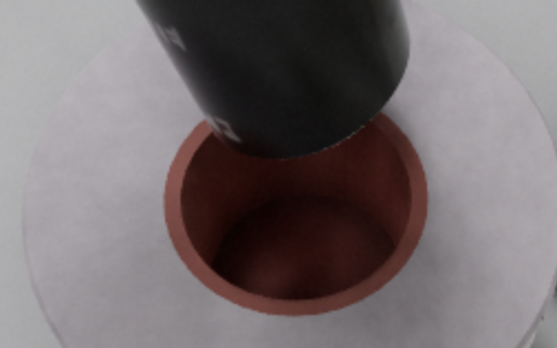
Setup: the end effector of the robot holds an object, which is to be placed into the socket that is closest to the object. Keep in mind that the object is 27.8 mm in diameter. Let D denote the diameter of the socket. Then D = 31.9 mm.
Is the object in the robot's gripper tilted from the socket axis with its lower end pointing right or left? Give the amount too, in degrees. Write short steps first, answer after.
Lower end at (306, 76)
10 mm back along its center line: (276, 4)
If it were straight, that would be at (300, 7)
The difference has a component of 23.4 px left
At about 8.66 px/mm, that's 23.4 / 8.66 = 2.7 mm
Its top leans asin(2.7 / 10) = 16° that way, so its lower end points right
Answer: Right, 16°
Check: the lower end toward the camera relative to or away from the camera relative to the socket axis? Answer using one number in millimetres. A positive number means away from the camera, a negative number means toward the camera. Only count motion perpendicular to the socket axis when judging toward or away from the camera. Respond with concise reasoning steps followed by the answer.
Lower end at (306, 76), socket at (296, 196)
Gap along the axis ≈ 10.9 mm
Pushed straight in, it lands at (312, 137)
Its miss has a component of 56.8 px away from the camera
Scale that way ≈ 6.19 px/mm
Offset = 56.8 / 6.19 = 9.2 mm
Answer: +9.2
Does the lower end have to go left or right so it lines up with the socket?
Left
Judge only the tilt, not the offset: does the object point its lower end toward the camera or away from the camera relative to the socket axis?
Toward
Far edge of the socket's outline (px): (286, 99)
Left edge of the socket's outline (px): (180, 206)
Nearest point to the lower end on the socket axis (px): (289, 139)
